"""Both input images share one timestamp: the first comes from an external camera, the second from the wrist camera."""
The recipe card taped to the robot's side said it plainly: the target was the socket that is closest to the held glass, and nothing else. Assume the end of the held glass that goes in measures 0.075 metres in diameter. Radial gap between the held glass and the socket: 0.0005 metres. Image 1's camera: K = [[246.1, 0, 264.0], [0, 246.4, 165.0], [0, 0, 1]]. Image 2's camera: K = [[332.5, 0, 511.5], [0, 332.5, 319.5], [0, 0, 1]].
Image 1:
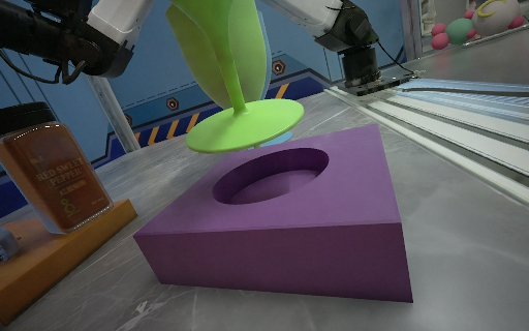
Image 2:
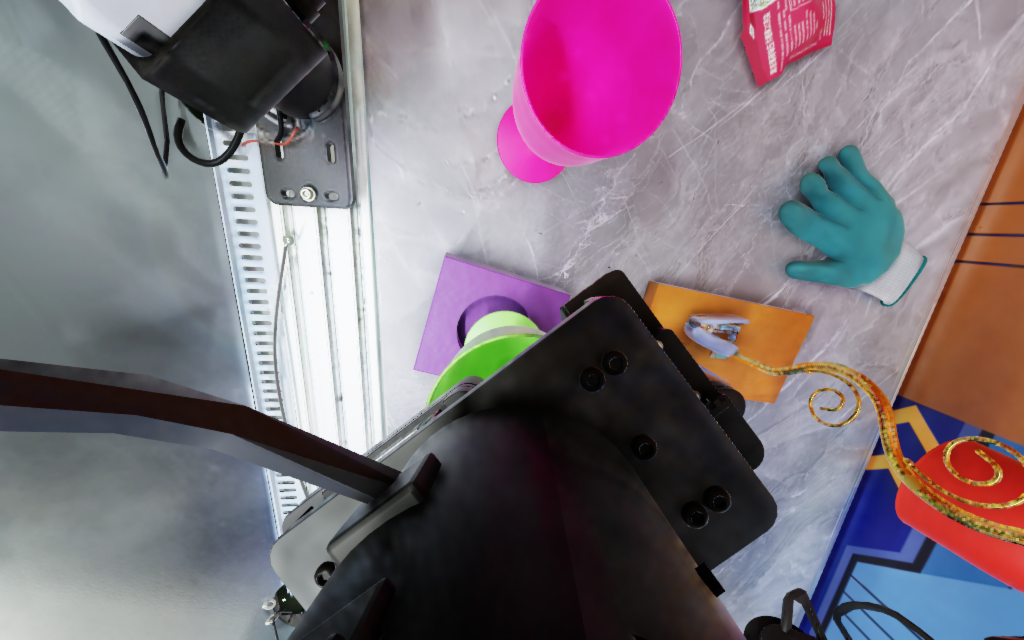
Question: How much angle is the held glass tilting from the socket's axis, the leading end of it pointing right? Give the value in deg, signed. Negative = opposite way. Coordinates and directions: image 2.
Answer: 1

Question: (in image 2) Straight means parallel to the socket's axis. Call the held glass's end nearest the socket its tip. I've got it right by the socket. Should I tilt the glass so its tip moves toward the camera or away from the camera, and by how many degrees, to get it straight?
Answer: Tip toward the camera, 11°

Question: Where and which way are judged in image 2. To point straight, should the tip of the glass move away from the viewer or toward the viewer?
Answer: toward

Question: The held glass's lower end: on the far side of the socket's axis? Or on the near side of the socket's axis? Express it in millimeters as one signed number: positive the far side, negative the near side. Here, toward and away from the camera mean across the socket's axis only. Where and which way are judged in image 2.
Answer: 8.8

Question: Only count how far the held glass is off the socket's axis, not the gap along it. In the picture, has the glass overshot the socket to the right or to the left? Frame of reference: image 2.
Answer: It has overshot to the right.

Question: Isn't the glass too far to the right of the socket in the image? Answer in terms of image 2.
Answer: Yes

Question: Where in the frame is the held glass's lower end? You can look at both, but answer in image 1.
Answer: [244, 123]

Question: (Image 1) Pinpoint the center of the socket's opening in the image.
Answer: [268, 171]

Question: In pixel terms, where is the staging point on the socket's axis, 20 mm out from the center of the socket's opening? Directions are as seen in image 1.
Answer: [259, 142]

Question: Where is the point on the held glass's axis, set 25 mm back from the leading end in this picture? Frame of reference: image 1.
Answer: [232, 83]

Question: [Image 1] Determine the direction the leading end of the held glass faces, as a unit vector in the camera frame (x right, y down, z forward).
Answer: [0.23, 0.84, 0.49]

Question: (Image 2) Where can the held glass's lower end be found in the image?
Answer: [504, 351]

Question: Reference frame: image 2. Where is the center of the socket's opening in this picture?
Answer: [495, 332]

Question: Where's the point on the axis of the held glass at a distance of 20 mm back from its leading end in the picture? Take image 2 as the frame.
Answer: [505, 355]

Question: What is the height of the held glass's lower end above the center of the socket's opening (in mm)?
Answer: 32.4 mm

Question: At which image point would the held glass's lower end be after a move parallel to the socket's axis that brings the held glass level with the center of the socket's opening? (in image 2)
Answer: [501, 339]

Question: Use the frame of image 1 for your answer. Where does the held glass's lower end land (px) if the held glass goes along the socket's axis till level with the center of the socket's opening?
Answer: [260, 169]
